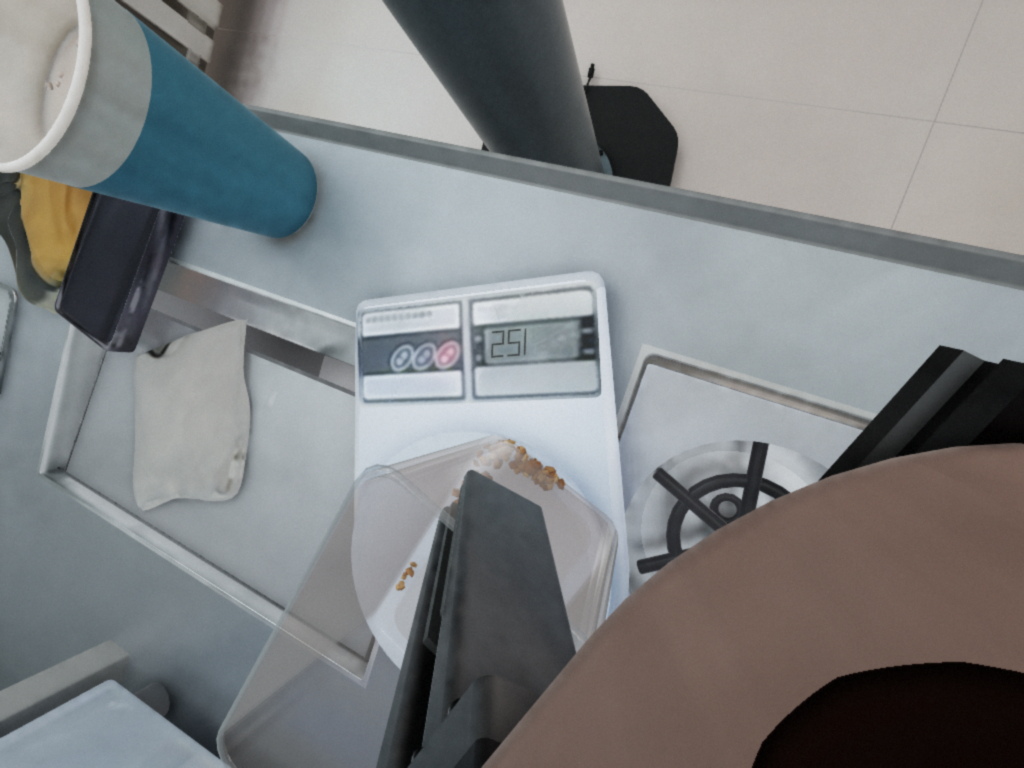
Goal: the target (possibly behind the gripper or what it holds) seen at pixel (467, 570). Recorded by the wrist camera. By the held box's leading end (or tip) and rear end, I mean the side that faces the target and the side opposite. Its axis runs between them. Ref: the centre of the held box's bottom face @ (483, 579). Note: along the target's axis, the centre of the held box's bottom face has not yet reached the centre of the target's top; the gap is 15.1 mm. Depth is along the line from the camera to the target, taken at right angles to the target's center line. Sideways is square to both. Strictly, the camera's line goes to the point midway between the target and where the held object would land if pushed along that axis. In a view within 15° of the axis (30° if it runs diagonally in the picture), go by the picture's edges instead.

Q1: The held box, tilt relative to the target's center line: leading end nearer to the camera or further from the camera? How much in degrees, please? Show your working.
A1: If it were straight, the held box would be seen about 32° from end-on
It's seen about 38° from end-on
Its rear end leans 38 - 32 = 6° further from the camera, so its leading end points nearer to the camera
Final answer: nearer, 6°
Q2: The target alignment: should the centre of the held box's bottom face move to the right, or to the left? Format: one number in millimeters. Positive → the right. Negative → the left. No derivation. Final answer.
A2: -8.5
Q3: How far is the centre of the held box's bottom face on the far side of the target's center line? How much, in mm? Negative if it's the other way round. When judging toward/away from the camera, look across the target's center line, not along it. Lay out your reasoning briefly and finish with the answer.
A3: Leading end at (483, 579), target at (467, 570)
Gap along the axis ≈ 15.1 mm
Pushed straight on, it lands at (495, 566)
Its miss has a component of 23.4 px nearer to the camera
Scale that way ≈ 1.81 px/mm
Offset = 23.4 / 1.81 = 12.9 mm
Final answer: -12.9
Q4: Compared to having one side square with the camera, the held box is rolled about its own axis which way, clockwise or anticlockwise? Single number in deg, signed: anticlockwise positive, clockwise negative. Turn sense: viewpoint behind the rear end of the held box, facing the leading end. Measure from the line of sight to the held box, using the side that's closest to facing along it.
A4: 4
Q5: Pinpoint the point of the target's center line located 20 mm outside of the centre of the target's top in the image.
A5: (449, 588)
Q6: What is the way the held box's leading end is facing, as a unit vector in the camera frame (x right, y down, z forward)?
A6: [0.37, -0.09, 0.93]
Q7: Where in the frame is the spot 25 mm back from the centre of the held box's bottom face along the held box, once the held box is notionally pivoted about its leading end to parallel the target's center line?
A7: (461, 605)
